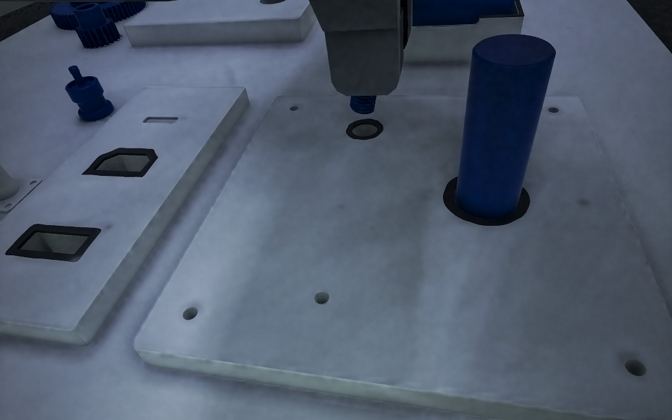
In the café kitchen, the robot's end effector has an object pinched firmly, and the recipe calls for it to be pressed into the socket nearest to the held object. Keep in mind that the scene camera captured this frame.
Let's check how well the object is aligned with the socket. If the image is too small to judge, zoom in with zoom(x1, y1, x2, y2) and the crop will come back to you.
zoom(310, 70, 410, 170)
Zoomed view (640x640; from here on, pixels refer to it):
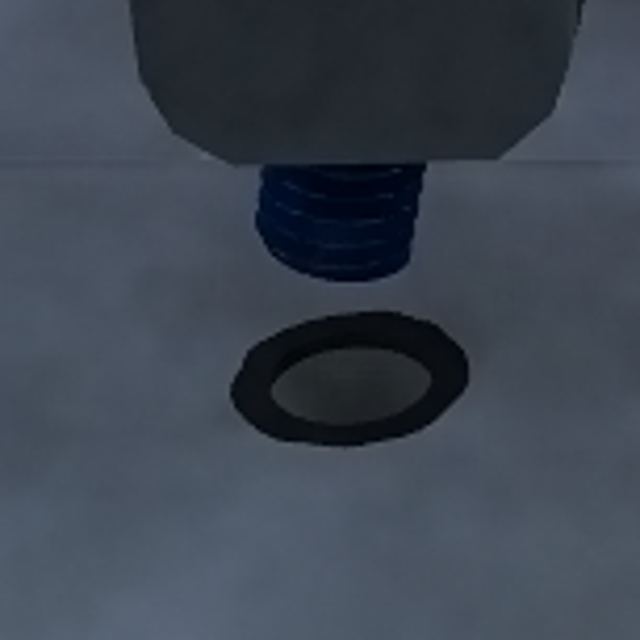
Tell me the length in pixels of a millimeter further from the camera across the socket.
10.3
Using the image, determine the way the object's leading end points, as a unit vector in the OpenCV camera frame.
[-0.09, 0.71, 0.70]
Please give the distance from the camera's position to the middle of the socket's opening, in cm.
14.8 cm
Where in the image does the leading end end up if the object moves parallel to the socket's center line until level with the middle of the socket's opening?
(342,375)
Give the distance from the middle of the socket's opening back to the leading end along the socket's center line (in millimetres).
8 mm
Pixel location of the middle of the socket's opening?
(350,377)
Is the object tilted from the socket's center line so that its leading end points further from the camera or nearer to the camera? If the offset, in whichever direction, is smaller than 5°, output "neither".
neither
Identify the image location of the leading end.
(332,240)
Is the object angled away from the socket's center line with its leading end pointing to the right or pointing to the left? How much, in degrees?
left, 11°
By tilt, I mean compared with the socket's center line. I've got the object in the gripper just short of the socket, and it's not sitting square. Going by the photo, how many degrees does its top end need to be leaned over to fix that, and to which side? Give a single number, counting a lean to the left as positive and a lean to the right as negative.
11°
